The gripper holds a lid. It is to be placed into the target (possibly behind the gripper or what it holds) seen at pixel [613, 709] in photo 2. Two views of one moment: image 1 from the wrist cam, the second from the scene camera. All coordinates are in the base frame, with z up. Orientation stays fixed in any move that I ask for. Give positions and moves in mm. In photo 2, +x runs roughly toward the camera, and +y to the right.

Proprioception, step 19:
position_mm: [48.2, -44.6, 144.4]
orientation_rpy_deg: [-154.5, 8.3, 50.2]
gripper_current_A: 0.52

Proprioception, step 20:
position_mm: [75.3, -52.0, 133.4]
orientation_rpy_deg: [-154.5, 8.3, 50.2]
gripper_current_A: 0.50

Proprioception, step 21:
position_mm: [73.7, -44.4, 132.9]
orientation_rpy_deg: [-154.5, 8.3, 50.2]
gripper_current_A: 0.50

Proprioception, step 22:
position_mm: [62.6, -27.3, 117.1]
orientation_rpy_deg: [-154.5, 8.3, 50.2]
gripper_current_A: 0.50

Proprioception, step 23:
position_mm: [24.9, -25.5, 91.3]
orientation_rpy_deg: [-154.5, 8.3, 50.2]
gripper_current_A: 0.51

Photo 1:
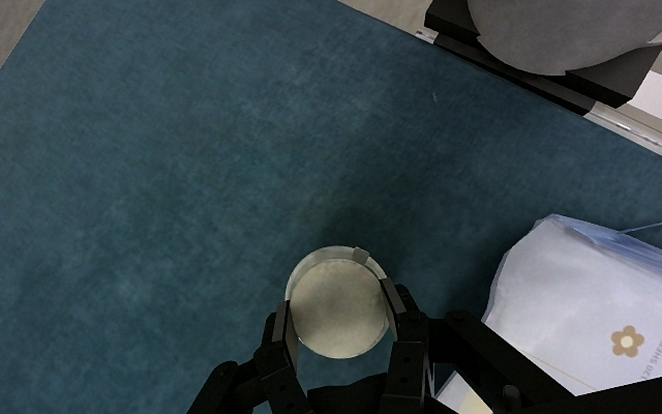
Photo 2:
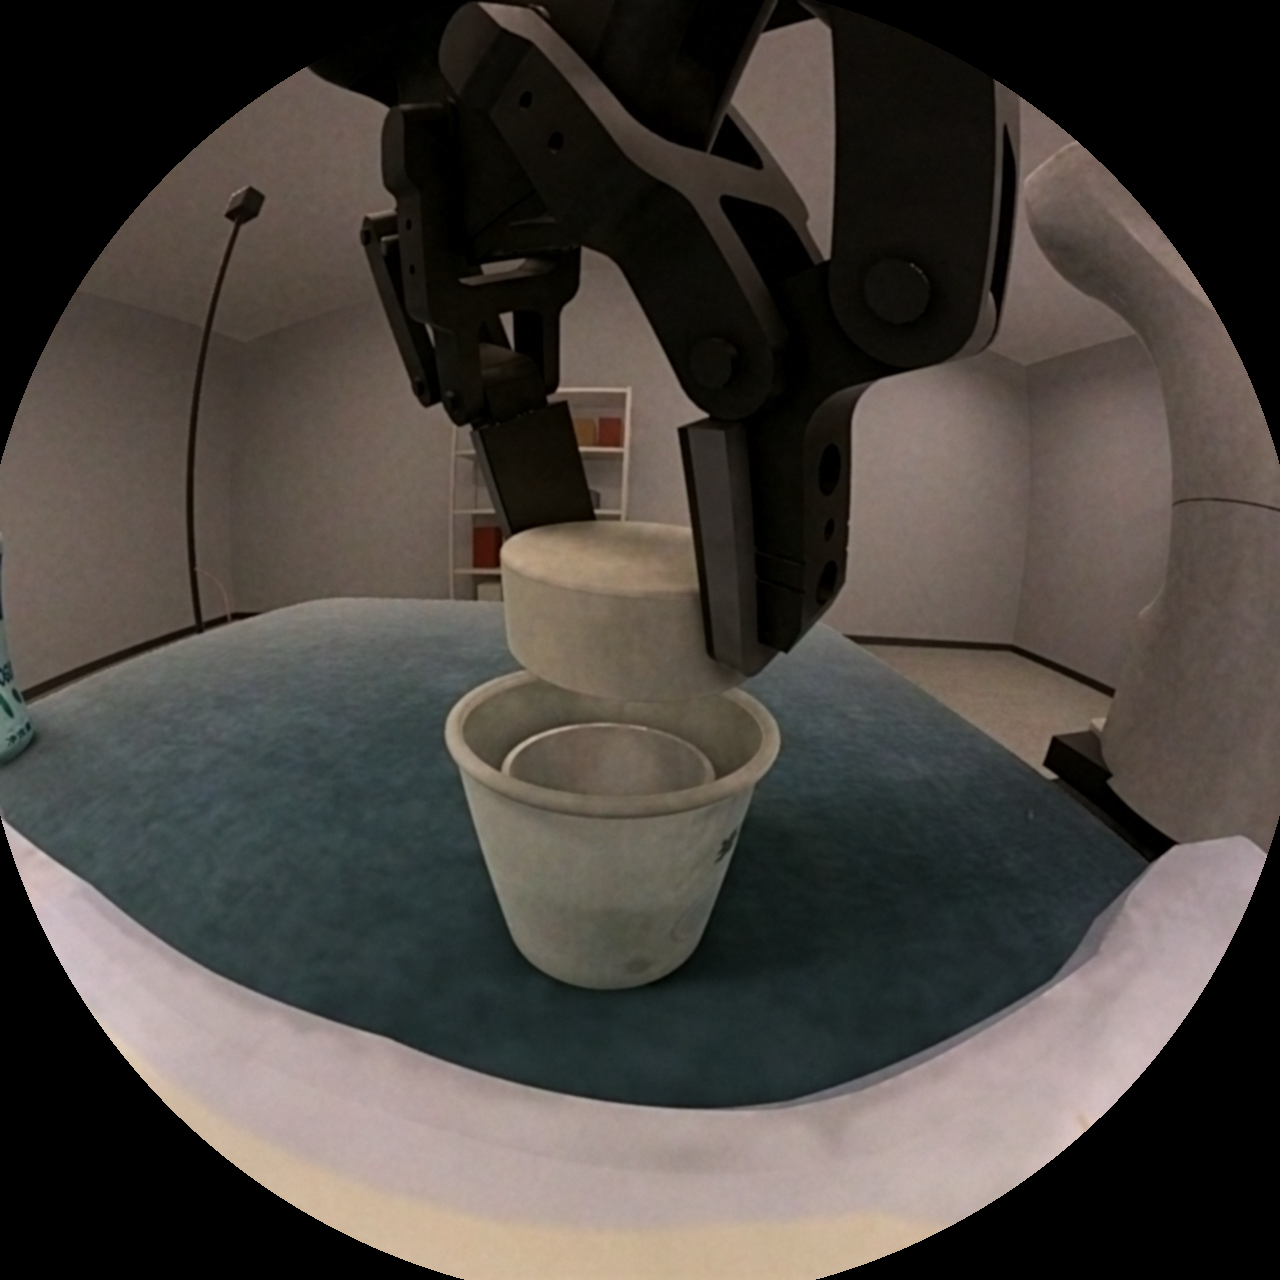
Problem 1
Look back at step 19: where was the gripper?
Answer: [48.2, -44.6, 144.4]

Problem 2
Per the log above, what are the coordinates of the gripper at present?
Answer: [24.9, -25.5, 91.3]
